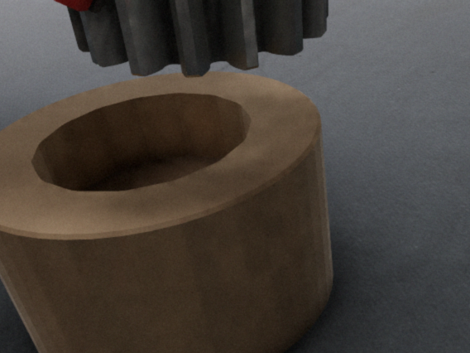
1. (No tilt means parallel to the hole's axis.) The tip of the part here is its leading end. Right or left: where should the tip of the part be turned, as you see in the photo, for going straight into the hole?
right
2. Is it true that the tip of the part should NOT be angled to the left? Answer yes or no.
yes
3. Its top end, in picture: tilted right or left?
right
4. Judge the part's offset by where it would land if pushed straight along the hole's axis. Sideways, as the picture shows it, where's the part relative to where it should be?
Too far right
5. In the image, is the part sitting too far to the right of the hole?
Yes
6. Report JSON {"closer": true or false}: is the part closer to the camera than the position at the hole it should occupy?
{"closer": true}
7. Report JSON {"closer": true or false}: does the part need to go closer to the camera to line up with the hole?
{"closer": false}
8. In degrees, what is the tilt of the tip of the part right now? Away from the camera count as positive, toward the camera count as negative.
+2.8°
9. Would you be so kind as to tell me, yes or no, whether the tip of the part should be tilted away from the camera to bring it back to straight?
No
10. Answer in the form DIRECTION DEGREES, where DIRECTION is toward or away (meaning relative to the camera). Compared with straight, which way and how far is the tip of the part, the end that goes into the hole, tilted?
away 2.8
